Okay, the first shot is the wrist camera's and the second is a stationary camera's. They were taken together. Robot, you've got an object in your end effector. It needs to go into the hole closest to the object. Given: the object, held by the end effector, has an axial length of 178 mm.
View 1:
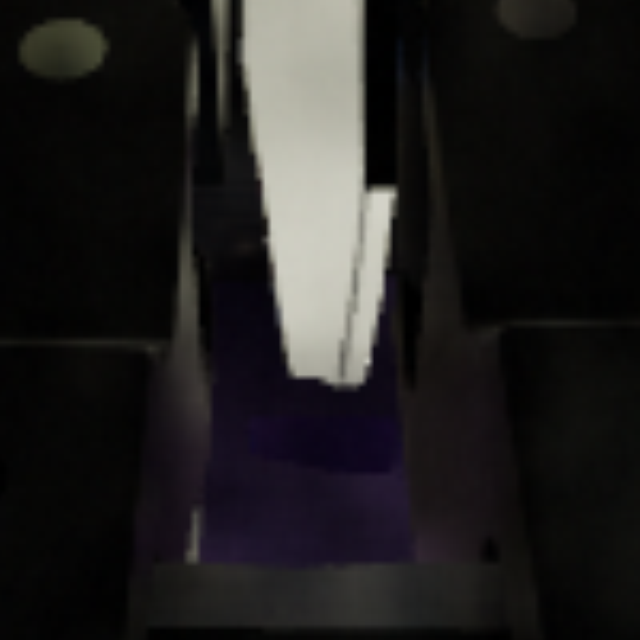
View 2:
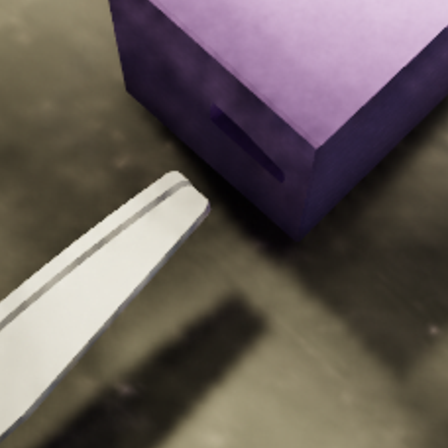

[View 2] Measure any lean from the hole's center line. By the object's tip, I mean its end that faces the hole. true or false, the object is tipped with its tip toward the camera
true
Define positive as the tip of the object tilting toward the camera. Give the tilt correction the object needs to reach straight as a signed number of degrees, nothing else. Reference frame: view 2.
-4
